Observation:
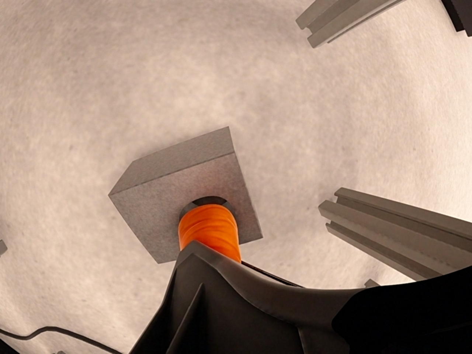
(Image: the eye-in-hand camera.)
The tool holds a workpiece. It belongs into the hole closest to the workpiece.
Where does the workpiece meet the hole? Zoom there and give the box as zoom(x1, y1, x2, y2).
zoom(140, 160, 270, 290)
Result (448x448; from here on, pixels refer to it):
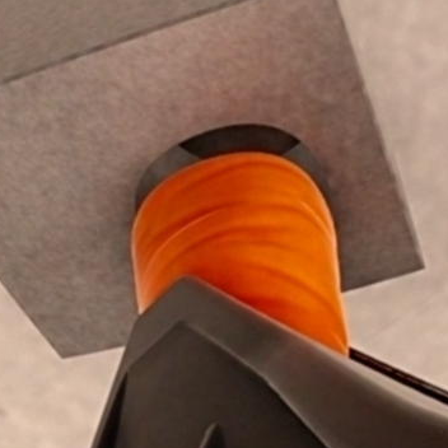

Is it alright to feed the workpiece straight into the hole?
Not yet. Swing the workpiece's tail end 3° left and 3° farther from the camera, pivoting on its leading end. Then push it straight in.
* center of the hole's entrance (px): (233, 207)
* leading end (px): (233, 232)
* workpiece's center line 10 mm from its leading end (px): (235, 274)
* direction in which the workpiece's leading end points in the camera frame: [-0.14, -0.42, 0.90]
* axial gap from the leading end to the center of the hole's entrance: 6 mm
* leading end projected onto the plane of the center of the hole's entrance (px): (233, 208)
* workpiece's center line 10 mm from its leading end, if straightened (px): (232, 277)
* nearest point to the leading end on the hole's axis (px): (233, 230)
